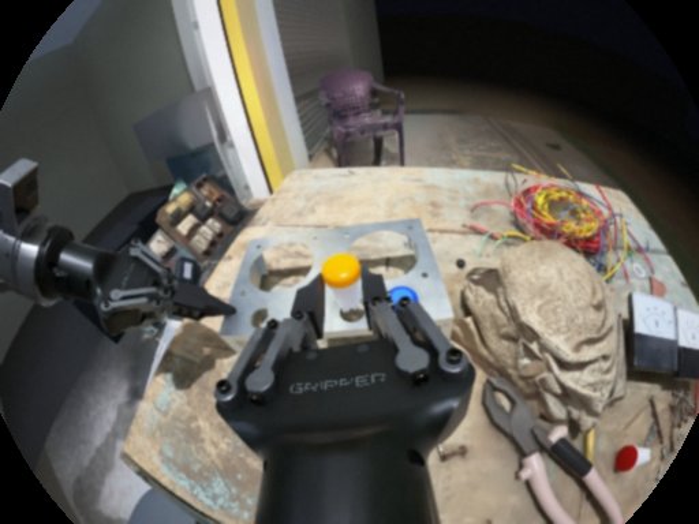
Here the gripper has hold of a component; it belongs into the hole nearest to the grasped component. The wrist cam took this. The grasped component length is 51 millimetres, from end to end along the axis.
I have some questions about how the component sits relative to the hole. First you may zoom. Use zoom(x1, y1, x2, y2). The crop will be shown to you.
zoom(290, 220, 430, 360)
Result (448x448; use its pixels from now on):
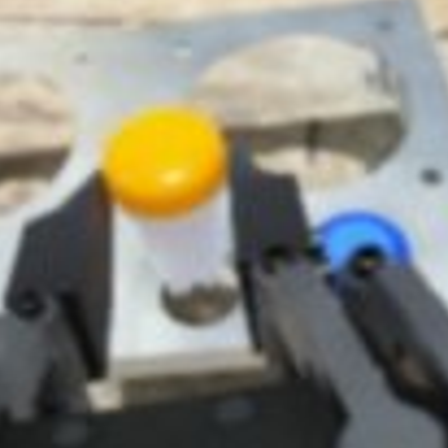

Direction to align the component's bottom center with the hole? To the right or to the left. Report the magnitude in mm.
Right, 0.7 mm

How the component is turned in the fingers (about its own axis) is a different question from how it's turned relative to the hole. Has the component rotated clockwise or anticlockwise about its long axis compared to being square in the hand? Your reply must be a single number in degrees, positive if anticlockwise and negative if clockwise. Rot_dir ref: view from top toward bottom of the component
8

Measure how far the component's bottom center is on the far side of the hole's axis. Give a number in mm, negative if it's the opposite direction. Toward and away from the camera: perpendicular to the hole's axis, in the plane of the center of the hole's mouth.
3.5
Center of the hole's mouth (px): (200, 292)
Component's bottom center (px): (194, 275)
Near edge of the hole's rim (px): (208, 326)
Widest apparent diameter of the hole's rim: 83 px
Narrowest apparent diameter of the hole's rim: 67 px
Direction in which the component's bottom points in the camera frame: [0.15, 0.70, 0.70]
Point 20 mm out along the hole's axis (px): (190, 245)
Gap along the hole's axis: 2.9 mm
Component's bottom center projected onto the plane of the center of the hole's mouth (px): (195, 282)
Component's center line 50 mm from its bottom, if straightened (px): (164, 141)
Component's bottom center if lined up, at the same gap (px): (199, 285)
